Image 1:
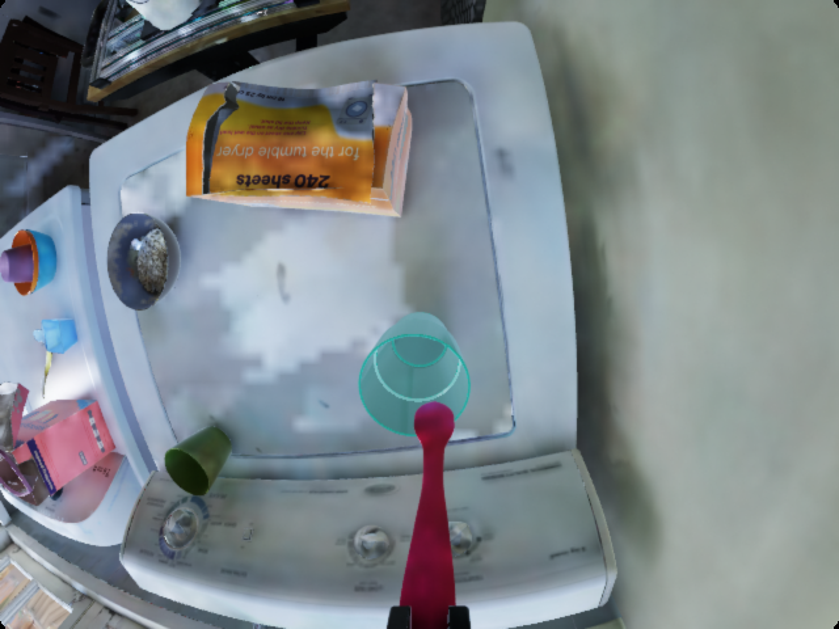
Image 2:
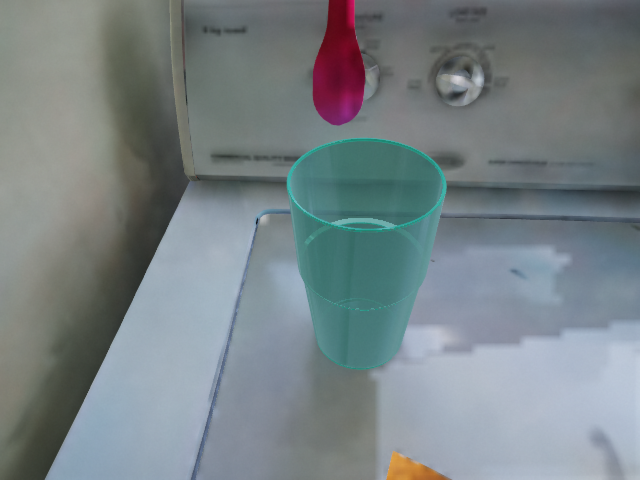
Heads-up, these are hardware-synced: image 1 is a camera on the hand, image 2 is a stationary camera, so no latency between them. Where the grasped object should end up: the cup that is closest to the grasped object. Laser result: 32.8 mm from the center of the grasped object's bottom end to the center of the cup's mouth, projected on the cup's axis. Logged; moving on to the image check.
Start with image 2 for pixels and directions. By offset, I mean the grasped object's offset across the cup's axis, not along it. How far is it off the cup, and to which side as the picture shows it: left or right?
16.1 mm to the left
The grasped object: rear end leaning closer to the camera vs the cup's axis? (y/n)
no
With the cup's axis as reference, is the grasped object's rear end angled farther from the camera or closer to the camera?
farther
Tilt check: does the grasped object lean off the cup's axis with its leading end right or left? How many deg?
2° left
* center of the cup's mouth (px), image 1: (414, 388)
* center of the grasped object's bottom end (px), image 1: (434, 402)
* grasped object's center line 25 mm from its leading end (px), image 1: (434, 424)
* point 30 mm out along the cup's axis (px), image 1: (411, 405)
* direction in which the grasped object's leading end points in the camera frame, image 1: [0.05, -0.32, 0.95]
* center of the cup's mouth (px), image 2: (365, 178)
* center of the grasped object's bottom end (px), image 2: (335, 124)
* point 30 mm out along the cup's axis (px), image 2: (367, 129)
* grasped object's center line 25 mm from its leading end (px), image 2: (337, 73)
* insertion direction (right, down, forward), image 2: [0.02, 0.73, 0.68]
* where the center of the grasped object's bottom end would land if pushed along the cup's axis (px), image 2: (335, 179)
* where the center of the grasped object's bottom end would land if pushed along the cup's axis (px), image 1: (434, 384)
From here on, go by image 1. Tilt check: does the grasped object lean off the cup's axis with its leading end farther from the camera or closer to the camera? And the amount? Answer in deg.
7° closer
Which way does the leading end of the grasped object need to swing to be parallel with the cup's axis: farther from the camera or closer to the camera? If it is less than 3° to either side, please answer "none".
farther
